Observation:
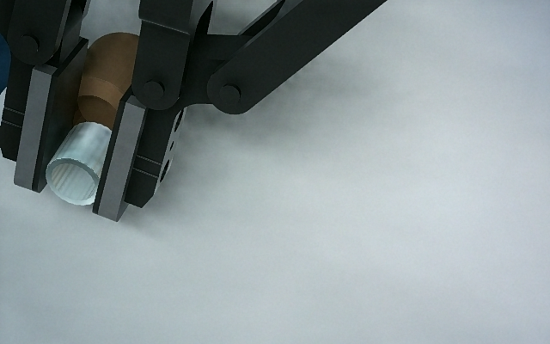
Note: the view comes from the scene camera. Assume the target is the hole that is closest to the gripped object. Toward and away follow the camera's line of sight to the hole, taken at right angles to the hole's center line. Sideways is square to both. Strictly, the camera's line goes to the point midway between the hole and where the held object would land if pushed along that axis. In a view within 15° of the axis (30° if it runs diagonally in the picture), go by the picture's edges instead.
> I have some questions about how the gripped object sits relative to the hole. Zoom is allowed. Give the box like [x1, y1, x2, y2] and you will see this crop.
[20, 90, 160, 230]
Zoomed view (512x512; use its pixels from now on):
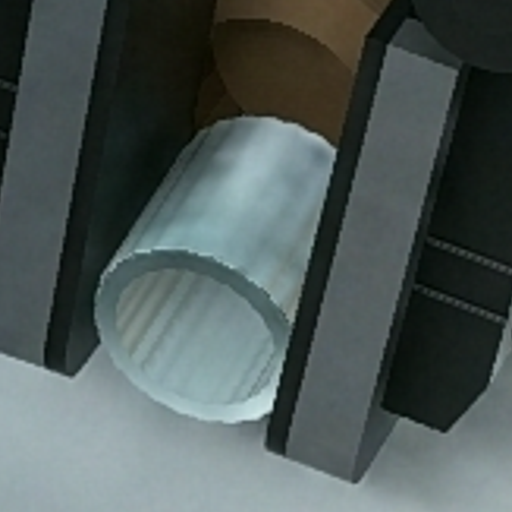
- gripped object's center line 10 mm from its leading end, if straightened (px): (232, 266)
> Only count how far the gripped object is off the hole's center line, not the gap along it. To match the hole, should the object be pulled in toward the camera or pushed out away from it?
Pulled in
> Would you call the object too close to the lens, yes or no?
No
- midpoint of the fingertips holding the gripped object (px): (229, 273)
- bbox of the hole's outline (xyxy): [162, 17, 375, 217]
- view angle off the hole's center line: 35.9°
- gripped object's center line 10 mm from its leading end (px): (230, 281)
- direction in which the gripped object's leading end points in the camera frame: [0.28, -0.60, 0.75]
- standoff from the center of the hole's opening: 2.0 mm
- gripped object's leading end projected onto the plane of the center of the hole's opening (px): (291, 185)
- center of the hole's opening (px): (268, 118)
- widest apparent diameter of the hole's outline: 228 px
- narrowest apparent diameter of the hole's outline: 183 px
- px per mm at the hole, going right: 13.9
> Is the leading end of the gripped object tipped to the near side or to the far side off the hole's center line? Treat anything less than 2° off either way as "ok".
near side
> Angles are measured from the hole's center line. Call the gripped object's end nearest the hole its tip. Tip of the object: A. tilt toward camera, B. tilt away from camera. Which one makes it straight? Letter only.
B
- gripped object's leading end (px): (281, 198)
